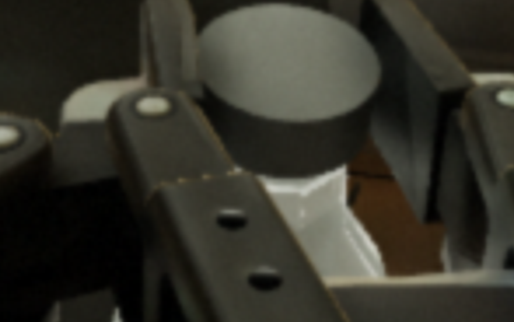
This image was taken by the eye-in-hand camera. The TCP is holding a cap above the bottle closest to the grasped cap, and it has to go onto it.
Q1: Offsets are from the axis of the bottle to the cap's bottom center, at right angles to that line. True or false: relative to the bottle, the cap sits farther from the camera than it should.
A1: False
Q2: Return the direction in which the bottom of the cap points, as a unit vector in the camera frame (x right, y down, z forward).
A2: [-0.03, 0.82, 0.56]
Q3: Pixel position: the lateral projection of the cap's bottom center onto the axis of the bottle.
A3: (285, 96)
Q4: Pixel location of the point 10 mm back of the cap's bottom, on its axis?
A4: (285, 67)
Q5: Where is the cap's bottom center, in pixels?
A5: (279, 114)
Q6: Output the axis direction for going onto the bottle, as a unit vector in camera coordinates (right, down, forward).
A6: [-0.03, 0.82, 0.58]
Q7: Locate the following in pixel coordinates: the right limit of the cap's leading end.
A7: (369, 127)
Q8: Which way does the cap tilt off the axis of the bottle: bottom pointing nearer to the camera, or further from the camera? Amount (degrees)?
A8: Nearer, 1 deg
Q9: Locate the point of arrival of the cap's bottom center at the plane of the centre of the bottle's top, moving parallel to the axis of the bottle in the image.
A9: (273, 162)
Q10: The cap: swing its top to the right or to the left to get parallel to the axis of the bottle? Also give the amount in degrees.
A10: 0 deg
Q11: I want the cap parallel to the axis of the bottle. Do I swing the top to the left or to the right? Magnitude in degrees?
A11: 0 deg
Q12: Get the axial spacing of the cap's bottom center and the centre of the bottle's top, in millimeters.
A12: 11 mm
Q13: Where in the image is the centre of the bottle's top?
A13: (279, 143)
